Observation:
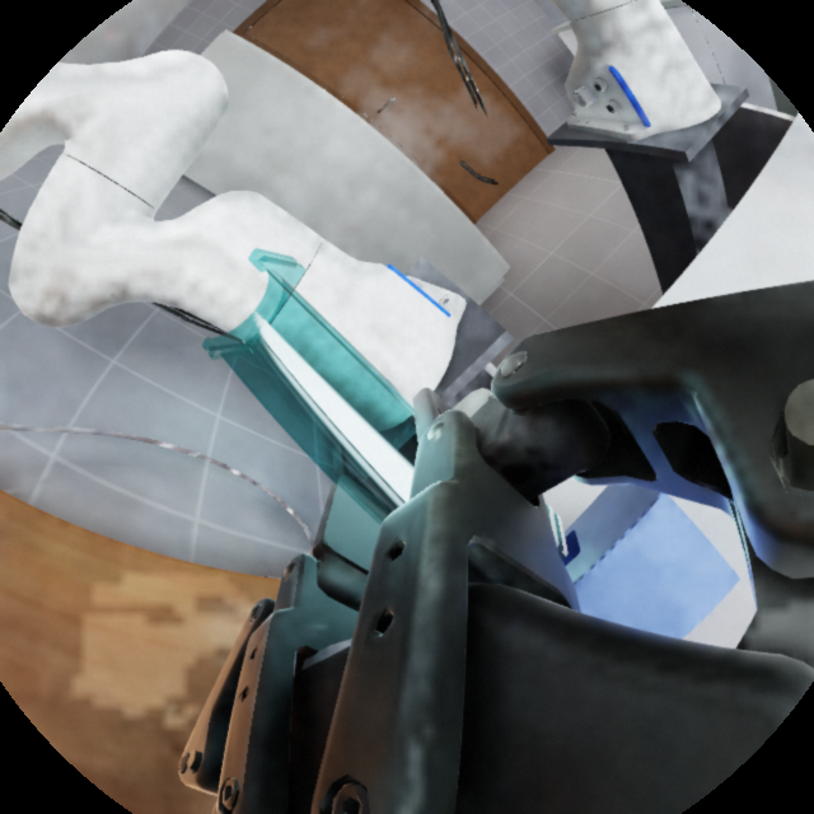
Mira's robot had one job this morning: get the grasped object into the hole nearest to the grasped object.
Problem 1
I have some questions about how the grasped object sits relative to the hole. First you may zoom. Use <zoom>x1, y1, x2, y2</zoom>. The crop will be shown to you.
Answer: <zoom>240, 260, 740, 760</zoom>
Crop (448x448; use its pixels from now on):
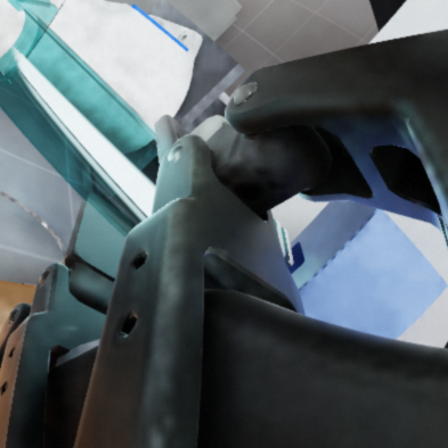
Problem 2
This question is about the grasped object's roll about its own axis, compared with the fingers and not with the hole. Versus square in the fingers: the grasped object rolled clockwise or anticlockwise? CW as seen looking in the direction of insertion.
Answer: clockwise
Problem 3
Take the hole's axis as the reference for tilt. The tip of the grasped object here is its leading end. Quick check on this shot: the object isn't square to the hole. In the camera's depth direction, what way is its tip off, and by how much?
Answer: Away from the camera, 17°
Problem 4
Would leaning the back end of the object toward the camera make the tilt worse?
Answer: Yes
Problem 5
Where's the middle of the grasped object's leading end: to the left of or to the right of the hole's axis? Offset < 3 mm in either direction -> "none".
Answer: none
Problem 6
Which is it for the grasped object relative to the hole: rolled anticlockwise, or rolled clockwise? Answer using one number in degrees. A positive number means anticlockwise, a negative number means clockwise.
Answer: -9
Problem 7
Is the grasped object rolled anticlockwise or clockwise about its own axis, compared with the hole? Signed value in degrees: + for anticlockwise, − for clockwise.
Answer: -9
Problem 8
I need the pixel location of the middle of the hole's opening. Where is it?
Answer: [258, 289]
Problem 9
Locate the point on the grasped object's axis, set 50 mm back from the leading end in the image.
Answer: [154, 190]
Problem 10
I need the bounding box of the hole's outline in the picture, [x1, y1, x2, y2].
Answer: [210, 240, 305, 338]
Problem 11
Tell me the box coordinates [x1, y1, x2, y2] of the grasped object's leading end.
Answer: [201, 228, 293, 319]
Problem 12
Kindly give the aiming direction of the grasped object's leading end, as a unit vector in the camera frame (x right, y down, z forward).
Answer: [0.71, 0.70, -0.05]
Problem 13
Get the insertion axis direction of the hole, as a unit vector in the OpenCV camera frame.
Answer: [0.68, 0.65, -0.35]
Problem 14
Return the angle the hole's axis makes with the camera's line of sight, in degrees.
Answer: 75°
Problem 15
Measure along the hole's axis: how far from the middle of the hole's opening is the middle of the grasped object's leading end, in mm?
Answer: 8.8 mm
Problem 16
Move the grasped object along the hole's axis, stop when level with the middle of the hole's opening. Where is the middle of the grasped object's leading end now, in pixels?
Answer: [260, 289]
